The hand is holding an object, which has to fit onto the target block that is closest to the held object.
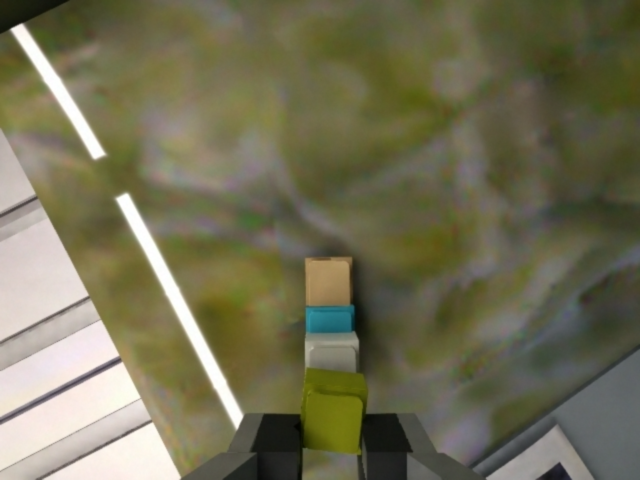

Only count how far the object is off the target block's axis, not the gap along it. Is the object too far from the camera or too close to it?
Too far from the camera, by 2.3 mm.
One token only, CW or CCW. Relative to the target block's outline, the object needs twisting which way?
CCW
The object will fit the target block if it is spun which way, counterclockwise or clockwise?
counterclockwise
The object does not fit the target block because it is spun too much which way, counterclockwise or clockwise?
clockwise
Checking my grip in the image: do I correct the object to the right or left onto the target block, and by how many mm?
Right, 0.8 mm
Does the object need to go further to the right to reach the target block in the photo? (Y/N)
Y
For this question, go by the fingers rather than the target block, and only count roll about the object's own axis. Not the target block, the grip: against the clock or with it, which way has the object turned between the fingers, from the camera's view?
with
